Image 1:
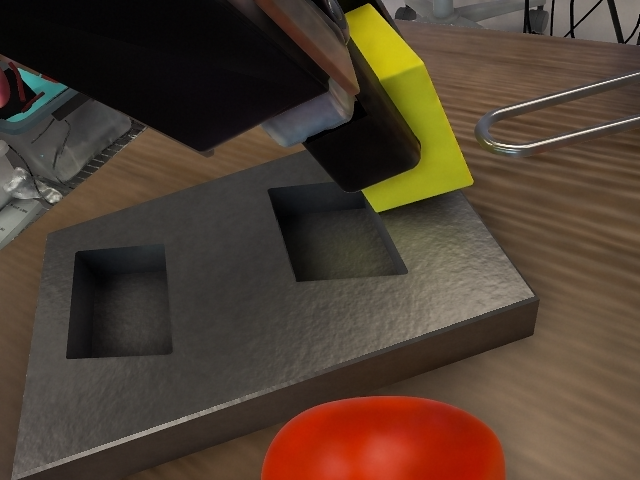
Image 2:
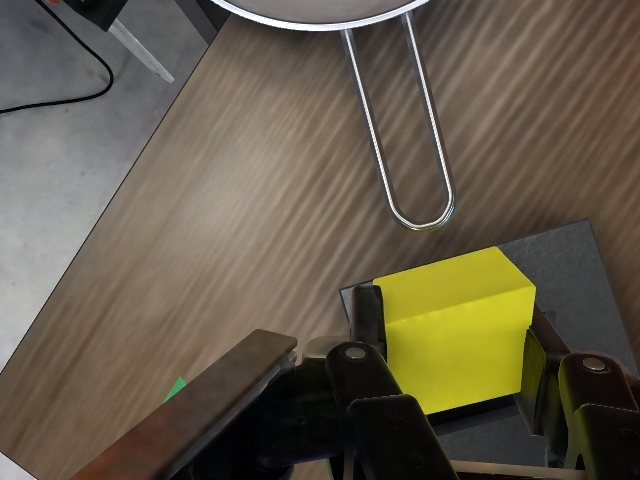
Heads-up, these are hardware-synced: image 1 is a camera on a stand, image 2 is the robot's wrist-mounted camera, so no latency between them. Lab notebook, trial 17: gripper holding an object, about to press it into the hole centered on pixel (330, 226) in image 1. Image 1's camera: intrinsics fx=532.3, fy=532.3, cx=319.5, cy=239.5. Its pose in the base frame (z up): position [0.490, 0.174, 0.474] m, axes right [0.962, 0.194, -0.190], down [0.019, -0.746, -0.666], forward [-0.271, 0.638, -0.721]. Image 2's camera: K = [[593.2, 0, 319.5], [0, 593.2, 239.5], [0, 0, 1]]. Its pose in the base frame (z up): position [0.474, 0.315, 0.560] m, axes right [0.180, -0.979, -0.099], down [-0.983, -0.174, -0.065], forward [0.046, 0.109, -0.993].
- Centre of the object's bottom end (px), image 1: x=399, y=160
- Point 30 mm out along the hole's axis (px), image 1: x=309, y=143
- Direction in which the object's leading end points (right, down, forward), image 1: [0.47, 0.57, 0.67]
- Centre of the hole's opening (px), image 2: x=491, y=374
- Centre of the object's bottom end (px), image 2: x=430, y=305
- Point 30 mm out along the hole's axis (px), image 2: x=512, y=392
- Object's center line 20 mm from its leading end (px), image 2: x=439, y=329
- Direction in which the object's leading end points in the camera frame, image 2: [0.05, -0.23, 0.97]
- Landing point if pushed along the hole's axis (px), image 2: x=429, y=304
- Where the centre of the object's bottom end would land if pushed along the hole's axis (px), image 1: x=400, y=173
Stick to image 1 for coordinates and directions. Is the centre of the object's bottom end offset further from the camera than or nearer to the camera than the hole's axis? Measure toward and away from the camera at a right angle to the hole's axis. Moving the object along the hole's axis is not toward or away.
Further
